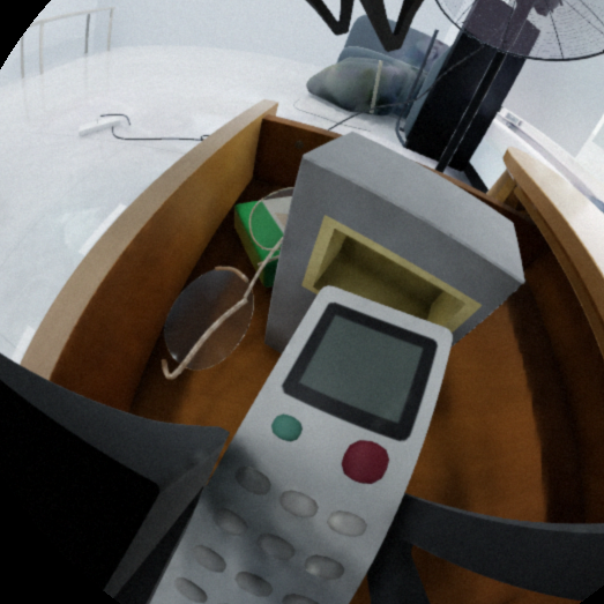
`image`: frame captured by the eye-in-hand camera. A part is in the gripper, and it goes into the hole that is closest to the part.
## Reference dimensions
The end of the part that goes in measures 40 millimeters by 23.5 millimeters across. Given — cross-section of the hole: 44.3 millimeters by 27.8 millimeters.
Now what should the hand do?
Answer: Tilt the part's rear end 8° toward the viewer, pivoting on its leading end. Twist it 13° clockwise, as seen from its rear end. Shift the part 0.39 cm to the left and 0.67 cm toward the viewer. Then guide it straight in.

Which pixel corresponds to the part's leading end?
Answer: (382, 327)

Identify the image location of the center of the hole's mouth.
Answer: (383, 295)

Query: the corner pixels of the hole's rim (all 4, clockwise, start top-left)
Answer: (334, 228), (466, 303), (420, 347), (312, 286)

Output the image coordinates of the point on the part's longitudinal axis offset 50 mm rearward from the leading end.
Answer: (313, 479)

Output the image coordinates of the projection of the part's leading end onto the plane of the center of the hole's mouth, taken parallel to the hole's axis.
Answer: (388, 312)

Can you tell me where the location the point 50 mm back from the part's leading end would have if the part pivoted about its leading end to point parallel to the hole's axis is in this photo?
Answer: (311, 478)
